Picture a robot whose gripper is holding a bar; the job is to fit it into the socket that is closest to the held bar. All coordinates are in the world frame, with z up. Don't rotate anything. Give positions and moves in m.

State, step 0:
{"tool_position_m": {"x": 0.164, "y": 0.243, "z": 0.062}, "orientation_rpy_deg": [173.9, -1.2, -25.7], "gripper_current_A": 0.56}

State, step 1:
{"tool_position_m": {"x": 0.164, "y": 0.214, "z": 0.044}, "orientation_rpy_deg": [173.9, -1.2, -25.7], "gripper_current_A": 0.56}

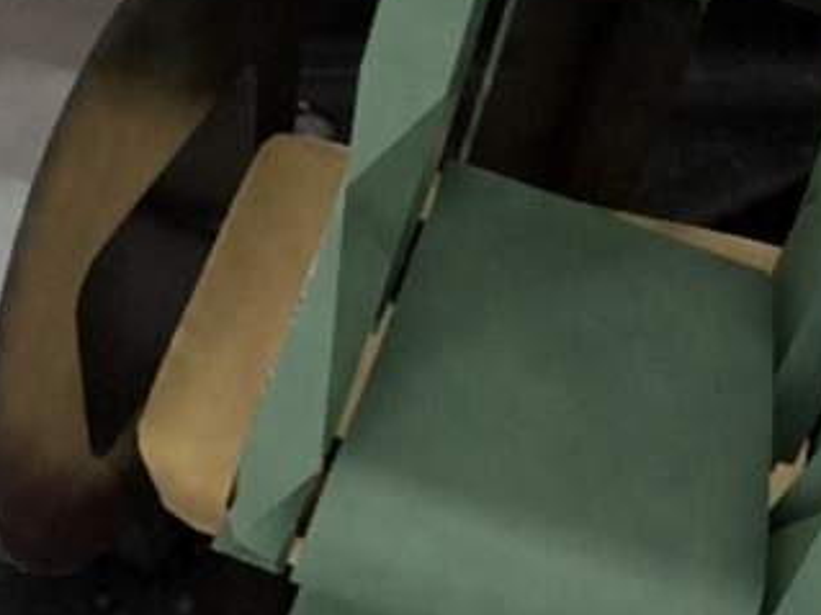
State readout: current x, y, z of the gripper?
{"x": 0.164, "y": 0.214, "z": 0.044}
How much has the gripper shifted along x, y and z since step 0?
{"x": 0.000, "y": -0.029, "z": -0.018}
